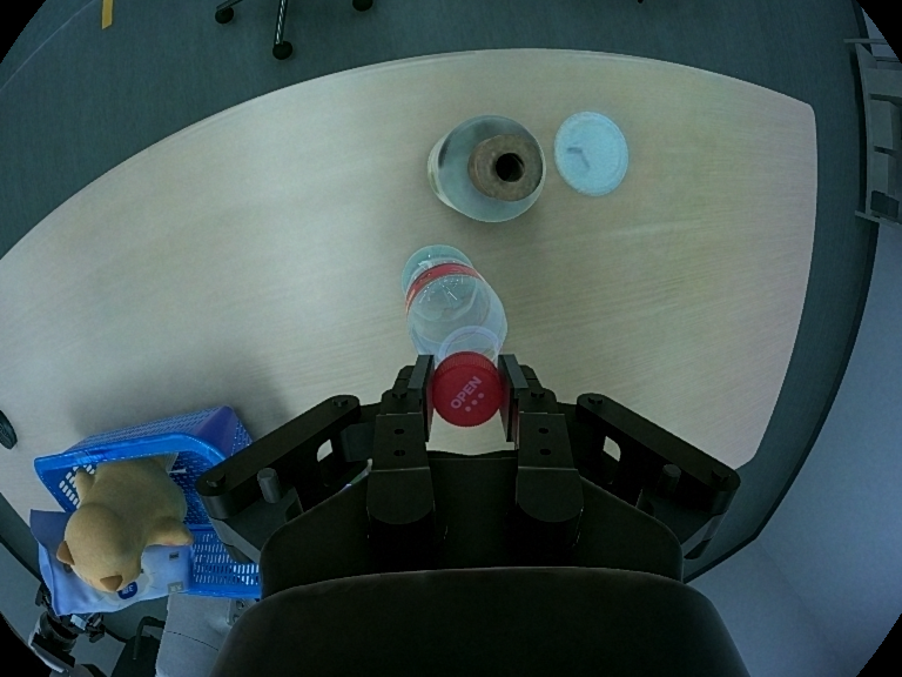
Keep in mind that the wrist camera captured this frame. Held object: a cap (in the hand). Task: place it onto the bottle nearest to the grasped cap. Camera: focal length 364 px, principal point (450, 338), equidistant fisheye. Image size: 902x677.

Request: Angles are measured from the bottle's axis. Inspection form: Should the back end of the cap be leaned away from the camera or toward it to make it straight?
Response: The back end should be leaned 11.6° away from the camera.

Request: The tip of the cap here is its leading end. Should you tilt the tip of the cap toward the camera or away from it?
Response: toward

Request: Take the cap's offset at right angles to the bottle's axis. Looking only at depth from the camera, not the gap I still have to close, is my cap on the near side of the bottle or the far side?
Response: It's on the near side.

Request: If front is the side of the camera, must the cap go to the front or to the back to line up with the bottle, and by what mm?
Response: To the back, 2.3 mm.

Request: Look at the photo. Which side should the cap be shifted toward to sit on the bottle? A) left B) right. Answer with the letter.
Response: B

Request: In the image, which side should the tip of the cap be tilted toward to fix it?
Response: Left
